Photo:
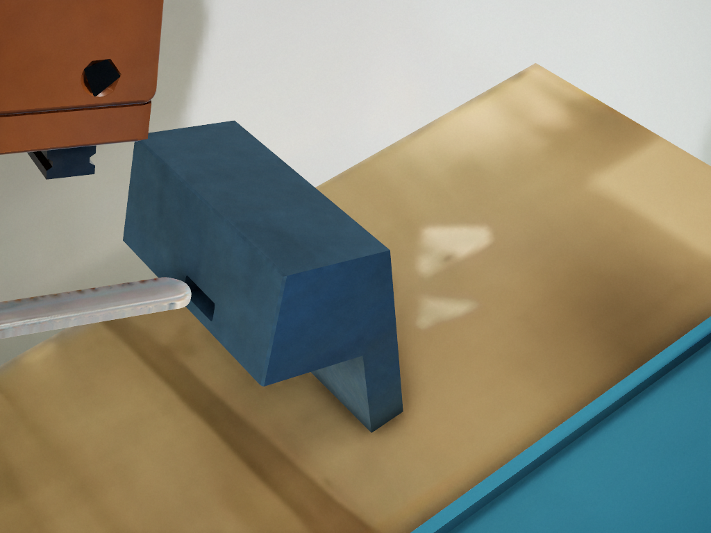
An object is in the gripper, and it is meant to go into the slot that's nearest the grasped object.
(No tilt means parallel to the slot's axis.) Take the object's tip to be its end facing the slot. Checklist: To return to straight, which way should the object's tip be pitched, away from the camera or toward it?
The tip should be pitched 6° away from the camera.

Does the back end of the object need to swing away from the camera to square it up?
No

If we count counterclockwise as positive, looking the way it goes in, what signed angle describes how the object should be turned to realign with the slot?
8°

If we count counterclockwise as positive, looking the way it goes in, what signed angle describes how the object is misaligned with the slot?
-8°

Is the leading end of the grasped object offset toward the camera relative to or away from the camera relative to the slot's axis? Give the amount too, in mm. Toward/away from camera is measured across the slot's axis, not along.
Away, 2.9 mm

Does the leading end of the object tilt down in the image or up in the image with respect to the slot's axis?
Down

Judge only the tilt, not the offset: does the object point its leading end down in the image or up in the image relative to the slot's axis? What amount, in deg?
Down, 4°
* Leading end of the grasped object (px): [189, 290]
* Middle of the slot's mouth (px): [199, 298]
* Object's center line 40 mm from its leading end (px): [27, 316]
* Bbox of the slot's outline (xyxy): [183, 274, 215, 322]
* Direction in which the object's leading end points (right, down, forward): [0.84, -0.14, 0.52]
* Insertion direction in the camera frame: [0.77, -0.20, 0.60]

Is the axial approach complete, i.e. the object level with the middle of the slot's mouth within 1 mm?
Yes
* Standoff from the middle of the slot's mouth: 0.3 mm
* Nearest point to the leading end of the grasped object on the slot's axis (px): [197, 298]
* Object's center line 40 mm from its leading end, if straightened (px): [36, 327]
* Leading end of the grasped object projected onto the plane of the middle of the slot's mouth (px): [191, 290]
